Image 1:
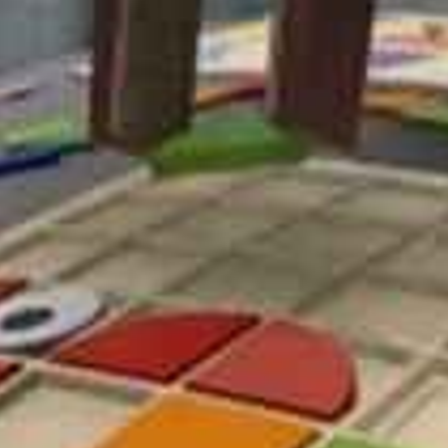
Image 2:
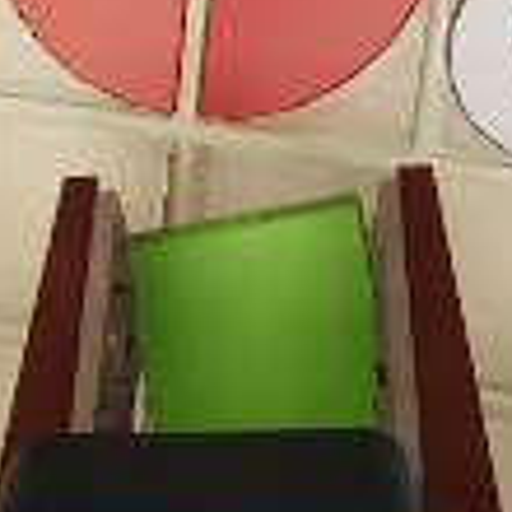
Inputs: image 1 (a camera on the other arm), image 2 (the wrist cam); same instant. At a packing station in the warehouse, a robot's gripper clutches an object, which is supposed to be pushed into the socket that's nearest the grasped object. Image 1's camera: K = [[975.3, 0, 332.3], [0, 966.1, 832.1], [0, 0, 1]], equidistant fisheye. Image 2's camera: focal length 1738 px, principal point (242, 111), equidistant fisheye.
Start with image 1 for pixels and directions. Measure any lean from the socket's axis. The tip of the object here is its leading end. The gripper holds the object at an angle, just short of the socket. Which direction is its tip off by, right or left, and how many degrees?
Right, 4 degrees
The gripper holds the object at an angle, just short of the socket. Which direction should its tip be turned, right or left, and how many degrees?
Left, 4 degrees
